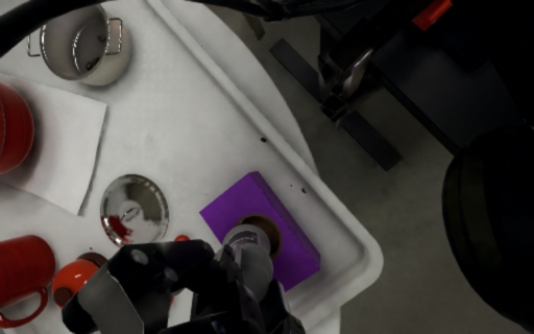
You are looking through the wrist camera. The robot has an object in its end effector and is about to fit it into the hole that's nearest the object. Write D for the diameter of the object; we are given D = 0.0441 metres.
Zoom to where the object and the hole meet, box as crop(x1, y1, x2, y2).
crop(190, 150, 350, 310)
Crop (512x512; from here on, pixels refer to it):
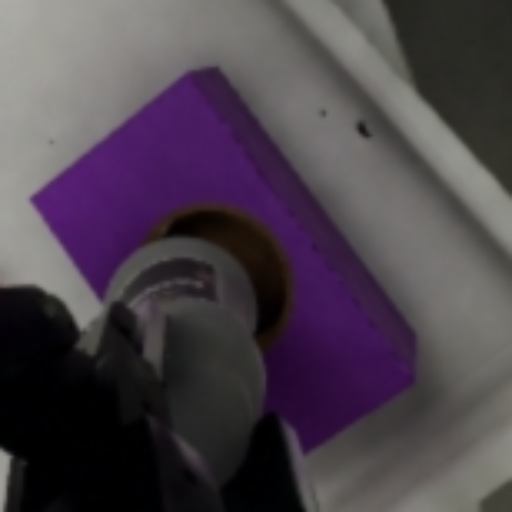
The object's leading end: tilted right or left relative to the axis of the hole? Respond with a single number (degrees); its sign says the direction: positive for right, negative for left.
-17.7
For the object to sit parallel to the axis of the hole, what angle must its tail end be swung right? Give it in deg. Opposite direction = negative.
-17.7
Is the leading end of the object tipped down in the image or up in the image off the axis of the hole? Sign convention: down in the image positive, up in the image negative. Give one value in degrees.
-0.3
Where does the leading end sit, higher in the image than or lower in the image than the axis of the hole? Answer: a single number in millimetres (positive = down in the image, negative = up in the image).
4.4
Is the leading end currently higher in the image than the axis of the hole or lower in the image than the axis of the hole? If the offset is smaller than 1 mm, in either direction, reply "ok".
lower
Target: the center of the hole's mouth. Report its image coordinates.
[212, 285]
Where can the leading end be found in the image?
[180, 311]
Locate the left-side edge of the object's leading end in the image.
[102, 314]
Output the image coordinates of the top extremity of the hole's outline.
[212, 210]
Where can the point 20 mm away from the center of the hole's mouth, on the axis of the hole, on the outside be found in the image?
[193, 308]
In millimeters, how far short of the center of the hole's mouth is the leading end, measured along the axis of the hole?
11.7 mm
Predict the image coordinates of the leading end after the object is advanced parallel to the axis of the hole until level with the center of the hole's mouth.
[191, 298]
